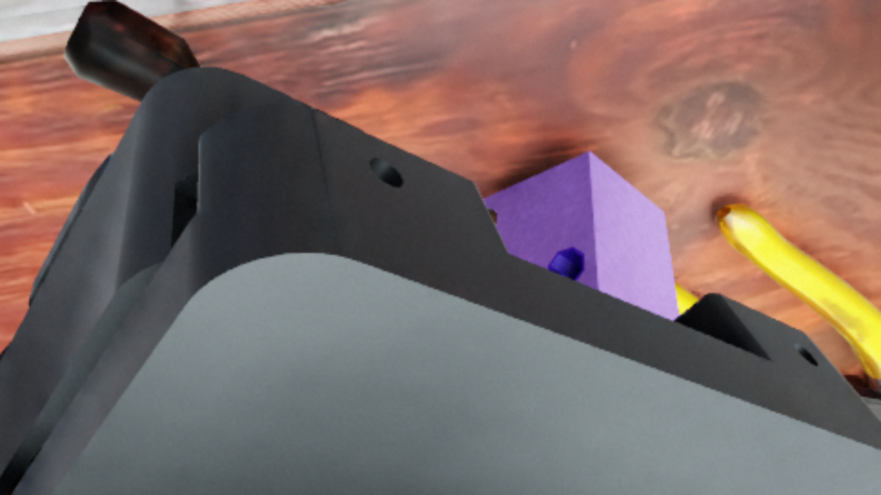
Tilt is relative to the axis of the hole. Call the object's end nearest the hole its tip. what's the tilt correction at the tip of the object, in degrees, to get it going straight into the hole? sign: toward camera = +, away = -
-5°
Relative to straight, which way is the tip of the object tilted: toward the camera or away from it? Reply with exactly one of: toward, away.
toward
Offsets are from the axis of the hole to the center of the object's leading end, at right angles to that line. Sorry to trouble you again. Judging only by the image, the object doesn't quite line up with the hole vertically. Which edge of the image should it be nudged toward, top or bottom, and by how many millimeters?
Top, 2.3 mm
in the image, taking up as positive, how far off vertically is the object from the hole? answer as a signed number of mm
-2.3 mm
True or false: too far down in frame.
True
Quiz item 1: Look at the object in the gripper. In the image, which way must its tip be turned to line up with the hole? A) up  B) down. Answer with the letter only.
B
